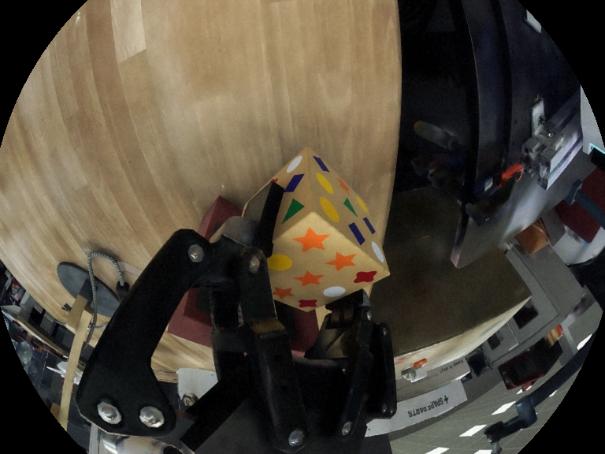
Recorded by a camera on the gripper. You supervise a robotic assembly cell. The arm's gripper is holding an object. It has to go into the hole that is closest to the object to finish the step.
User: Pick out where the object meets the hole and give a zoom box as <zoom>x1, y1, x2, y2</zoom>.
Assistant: <zoom>170, 140, 400, 370</zoom>
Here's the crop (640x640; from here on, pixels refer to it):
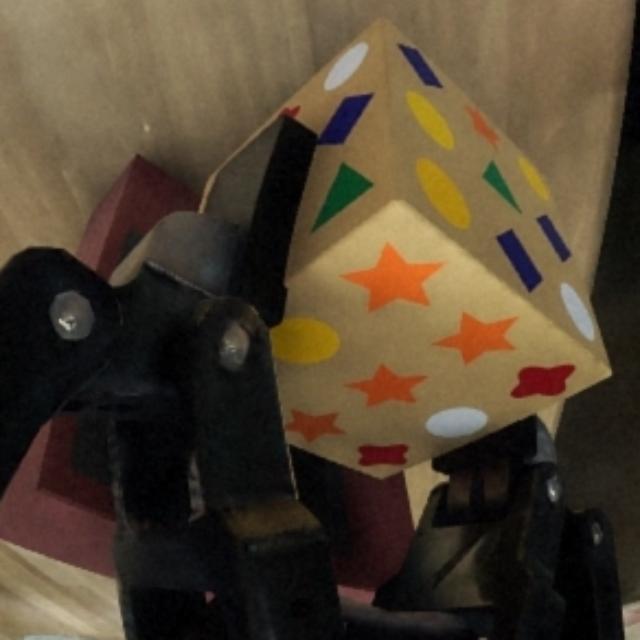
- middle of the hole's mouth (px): (231, 392)
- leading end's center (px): (288, 328)
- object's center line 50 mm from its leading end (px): (470, 203)
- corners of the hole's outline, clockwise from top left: (145, 252), (315, 350), (332, 535), (102, 452)
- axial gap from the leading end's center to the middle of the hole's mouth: 21 mm
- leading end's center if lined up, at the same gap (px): (289, 345)
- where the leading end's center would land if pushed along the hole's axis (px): (232, 374)

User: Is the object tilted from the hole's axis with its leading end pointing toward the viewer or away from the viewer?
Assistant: away

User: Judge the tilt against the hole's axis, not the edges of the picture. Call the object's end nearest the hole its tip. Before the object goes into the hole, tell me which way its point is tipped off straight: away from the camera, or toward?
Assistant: Away

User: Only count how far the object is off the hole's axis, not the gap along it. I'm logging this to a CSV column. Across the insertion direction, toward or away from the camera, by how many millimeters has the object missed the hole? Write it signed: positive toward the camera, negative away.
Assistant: -4

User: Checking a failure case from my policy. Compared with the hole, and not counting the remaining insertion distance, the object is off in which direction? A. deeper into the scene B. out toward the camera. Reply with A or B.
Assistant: A

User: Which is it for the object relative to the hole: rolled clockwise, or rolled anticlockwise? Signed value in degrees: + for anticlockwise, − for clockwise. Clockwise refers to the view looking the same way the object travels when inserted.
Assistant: -0.6
